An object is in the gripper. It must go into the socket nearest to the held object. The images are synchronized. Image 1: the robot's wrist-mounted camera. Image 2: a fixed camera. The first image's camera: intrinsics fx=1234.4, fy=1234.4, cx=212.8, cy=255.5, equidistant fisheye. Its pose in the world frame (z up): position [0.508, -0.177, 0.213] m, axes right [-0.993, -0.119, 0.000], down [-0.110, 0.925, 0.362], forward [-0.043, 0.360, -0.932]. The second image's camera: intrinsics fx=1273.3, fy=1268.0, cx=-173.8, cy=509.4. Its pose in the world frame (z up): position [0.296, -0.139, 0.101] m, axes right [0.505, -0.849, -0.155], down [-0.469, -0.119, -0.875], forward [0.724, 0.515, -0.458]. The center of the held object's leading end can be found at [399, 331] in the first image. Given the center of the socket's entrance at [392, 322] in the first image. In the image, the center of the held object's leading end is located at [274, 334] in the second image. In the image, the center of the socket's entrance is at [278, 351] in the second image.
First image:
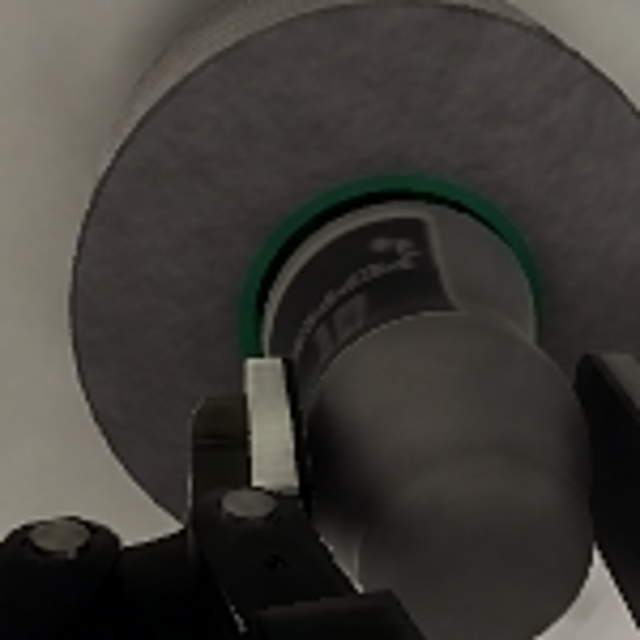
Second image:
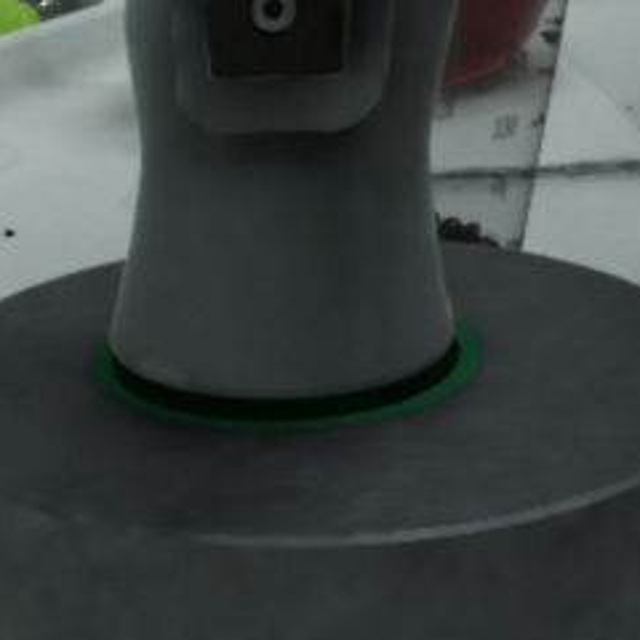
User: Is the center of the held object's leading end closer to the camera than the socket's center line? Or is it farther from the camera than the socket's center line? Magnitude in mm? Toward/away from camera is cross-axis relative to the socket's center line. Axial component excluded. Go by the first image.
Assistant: farther, 0.6 mm
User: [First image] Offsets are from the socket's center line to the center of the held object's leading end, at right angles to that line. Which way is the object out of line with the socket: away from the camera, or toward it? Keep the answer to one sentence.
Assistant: It is out of line away from the camera.
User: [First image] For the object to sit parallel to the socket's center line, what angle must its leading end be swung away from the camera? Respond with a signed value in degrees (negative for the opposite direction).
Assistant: -1.1
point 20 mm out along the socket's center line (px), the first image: [410, 376]
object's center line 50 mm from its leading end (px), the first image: [453, 488]
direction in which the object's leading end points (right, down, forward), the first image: [0.00, -0.34, 0.94]
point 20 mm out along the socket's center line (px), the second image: [279, 212]
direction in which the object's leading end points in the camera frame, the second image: [0.14, 0.87, 0.47]
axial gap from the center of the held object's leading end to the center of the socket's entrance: 2.9 mm
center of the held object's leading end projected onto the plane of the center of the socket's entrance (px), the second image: [274, 353]
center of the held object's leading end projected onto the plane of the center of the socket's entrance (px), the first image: [396, 324]
